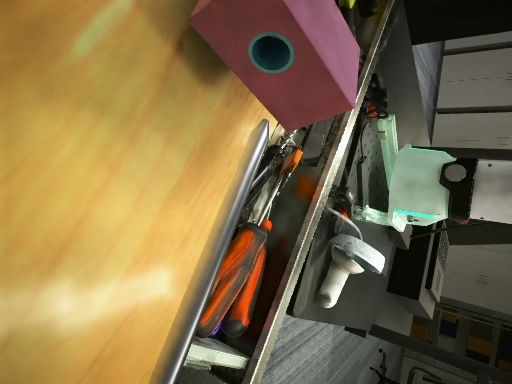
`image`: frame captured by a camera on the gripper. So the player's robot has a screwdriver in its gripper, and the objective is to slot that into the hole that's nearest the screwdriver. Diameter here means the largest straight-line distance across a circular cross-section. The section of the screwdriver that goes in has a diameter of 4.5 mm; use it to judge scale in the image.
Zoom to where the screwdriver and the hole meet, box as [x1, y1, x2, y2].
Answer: [90, 0, 390, 300]
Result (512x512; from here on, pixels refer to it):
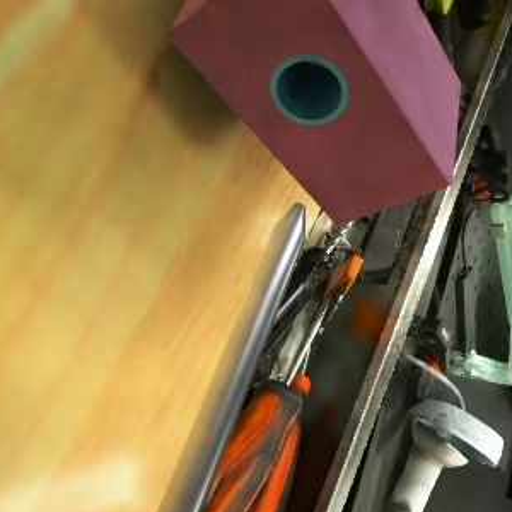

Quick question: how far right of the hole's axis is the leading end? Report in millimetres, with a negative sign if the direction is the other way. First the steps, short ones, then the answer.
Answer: Leading end at (300, 206), hole at (308, 92)
Gap along the axis ≈ 20.6 mm
Pushed straight in, it lands at (327, 103)
Its miss has a component of 21.2 px right
Scale that way ≈ 6.85 px/mm
Offset = 21.2 / 6.85 = 3.1 mm
Final answer: 3.1

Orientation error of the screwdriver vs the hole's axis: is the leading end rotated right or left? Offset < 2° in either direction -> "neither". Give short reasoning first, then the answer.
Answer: Leading end at (300, 206)
30 mm back along its center line: (210, 426)
If it were straight, that would be at (241, 424)
The difference has a component of 29.3 px left
At about 9.5 px/mm, that's 29.3 / 9.5 = 3.1 mm
Its rear end leans asin(3.1 / 30) = 6° that way, so its leading end points right
Final answer: Right

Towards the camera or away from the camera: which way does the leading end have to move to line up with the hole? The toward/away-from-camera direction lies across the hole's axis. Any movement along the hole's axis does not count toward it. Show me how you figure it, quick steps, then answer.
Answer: Leading end at (300, 206), hole at (308, 92)
Gap along the axis ≈ 20.6 mm
Pushed straight in, it lands at (327, 103)
Its miss has a component of 5.0 px away from the camera
Scale that way ≈ 5.91 px/mm
Offset = 5.0 / 5.91 = 0.8 mm
Final answer: Towards

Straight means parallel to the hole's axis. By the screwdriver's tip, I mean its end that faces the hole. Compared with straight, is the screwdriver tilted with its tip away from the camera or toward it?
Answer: It's tilted with its tip toward the camera.

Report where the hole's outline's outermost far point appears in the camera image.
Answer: (301, 118)

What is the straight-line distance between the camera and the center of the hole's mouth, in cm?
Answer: 8.6 cm

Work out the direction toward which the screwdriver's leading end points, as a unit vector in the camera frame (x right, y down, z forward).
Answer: [0.34, -0.88, 0.33]

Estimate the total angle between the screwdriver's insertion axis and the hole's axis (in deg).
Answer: 12
